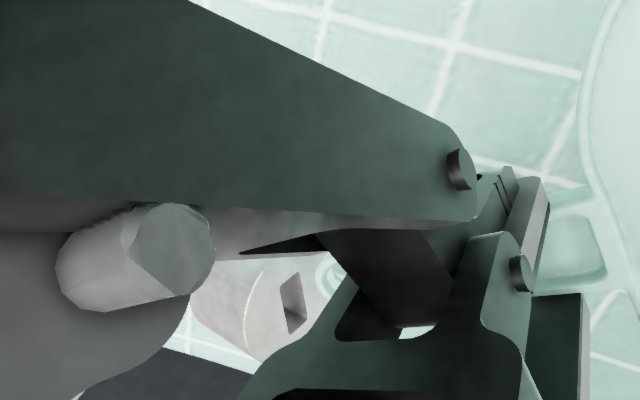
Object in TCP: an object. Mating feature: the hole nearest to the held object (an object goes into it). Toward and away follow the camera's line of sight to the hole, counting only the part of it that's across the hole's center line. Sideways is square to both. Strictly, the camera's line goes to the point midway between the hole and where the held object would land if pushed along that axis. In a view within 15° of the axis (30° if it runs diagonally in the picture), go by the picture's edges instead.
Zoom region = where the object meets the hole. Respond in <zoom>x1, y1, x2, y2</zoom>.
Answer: <zoom>220, 160, 460, 400</zoom>
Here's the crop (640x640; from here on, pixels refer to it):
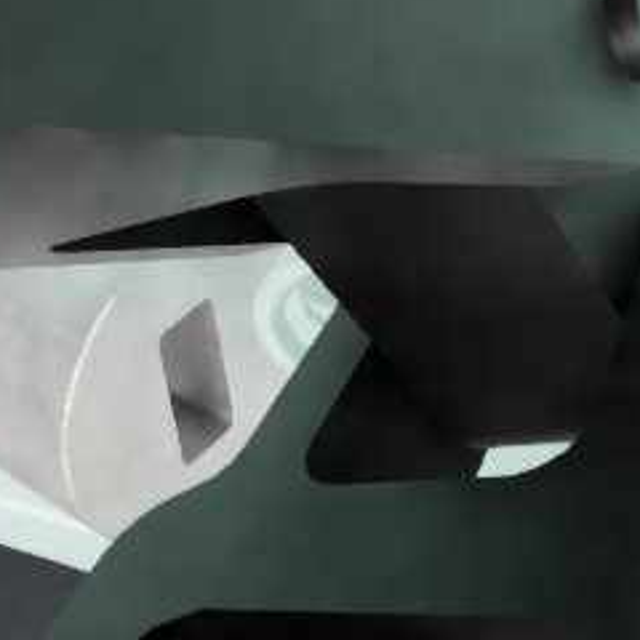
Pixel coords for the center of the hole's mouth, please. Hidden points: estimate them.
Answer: (197, 383)
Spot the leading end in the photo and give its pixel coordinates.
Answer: (272, 323)
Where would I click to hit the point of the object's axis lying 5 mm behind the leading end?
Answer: (304, 318)
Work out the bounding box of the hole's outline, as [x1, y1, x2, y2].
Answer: [156, 294, 235, 469]
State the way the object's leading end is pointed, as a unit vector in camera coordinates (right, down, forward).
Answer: [-0.75, 0.24, 0.61]
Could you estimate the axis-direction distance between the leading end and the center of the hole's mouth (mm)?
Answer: 12
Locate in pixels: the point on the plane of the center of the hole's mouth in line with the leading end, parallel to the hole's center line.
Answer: (201, 293)
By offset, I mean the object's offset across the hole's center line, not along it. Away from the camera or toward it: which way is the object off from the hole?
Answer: toward
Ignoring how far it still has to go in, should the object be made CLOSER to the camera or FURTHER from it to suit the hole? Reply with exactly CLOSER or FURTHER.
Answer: FURTHER
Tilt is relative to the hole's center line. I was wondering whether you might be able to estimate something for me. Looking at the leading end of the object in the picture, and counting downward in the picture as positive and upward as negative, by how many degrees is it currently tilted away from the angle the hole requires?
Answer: +24°
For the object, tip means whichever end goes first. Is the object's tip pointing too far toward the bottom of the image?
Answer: Yes
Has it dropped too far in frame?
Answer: No
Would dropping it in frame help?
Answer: Yes
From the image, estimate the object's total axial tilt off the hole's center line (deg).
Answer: 26
